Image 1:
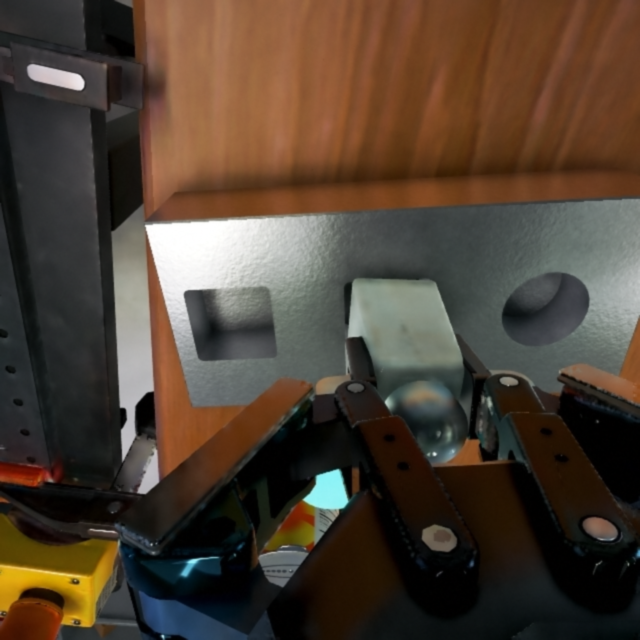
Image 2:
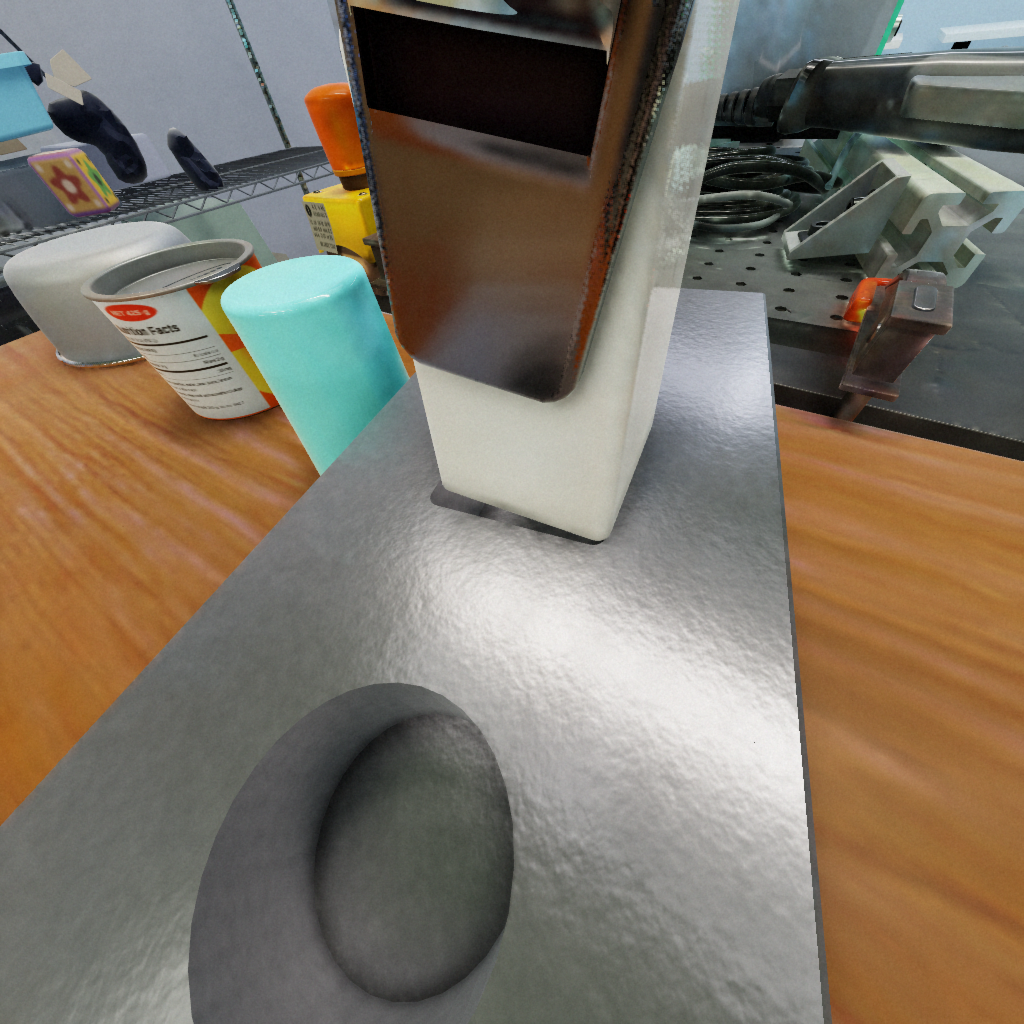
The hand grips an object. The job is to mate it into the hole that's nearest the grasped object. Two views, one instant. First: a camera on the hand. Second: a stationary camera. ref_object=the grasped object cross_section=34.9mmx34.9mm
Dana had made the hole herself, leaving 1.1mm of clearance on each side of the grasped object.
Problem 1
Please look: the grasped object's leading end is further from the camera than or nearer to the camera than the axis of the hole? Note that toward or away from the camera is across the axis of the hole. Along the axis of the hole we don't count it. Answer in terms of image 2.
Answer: Nearer

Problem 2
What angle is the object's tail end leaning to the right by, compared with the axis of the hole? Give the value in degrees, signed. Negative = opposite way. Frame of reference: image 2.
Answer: 0

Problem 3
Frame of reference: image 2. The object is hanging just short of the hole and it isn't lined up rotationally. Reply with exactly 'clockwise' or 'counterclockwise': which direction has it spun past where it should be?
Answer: clockwise

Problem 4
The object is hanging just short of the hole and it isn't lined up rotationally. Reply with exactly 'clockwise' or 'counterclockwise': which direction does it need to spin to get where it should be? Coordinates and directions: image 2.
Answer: counterclockwise

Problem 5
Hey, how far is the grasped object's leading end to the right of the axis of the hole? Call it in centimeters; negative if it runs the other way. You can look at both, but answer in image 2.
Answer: 0.29

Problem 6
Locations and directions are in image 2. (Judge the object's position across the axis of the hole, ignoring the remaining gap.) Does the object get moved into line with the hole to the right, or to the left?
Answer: left
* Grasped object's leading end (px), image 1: [389, 314]
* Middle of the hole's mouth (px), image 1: [387, 318]
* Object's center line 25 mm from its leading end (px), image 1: [399, 346]
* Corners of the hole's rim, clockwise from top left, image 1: [343, 282], [432, 278], [426, 351], [346, 354]
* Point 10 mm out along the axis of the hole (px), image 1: [389, 330]
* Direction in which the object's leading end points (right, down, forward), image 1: [-0.02, -0.50, 0.86]
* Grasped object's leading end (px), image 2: [550, 455]
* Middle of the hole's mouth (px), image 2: [537, 459]
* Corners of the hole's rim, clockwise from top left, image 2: [492, 399], [635, 421], [603, 548], [425, 502]
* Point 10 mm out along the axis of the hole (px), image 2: [536, 423]
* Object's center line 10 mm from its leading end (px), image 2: [550, 418]
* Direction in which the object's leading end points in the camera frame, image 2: [0.08, 0.59, 0.80]
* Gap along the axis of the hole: 0.27 cm
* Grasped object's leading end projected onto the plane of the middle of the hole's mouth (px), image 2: [550, 464]
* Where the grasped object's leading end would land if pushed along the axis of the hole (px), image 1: [388, 311]

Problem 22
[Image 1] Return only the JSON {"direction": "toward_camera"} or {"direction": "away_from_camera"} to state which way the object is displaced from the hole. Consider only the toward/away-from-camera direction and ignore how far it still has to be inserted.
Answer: {"direction": "toward_camera"}

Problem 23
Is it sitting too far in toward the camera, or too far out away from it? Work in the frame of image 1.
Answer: Too far in toward the camera
